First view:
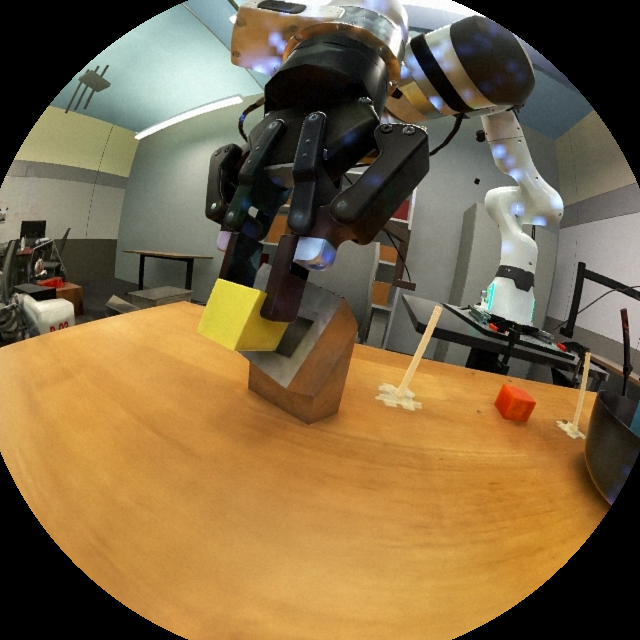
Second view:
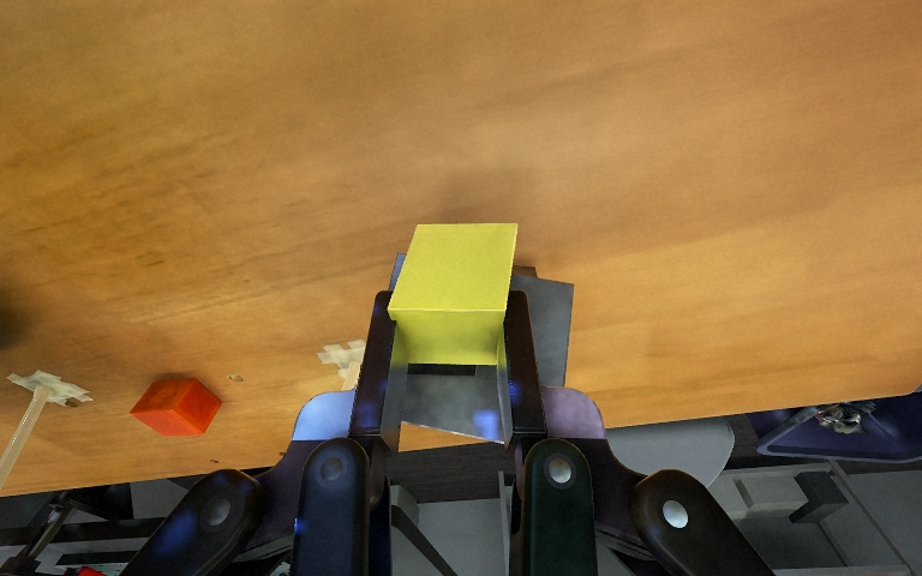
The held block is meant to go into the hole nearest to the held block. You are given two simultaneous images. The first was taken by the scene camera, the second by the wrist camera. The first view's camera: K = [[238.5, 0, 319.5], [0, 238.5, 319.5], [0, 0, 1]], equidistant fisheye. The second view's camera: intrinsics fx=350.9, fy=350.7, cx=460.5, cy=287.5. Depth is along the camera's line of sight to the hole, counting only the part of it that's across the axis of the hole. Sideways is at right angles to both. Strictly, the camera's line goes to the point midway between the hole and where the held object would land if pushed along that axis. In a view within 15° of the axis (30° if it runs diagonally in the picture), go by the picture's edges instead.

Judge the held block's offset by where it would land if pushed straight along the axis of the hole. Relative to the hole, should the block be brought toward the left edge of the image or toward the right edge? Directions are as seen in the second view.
It should be brought toward the left edge.

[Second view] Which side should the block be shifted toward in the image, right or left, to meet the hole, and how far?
Left, 6.8 mm

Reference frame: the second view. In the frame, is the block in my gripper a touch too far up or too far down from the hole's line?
up

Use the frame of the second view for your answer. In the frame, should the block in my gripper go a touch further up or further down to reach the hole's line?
down

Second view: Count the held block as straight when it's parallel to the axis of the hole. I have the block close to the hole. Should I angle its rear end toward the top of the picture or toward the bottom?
Bottom

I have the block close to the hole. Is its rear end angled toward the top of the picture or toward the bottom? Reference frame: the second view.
Top
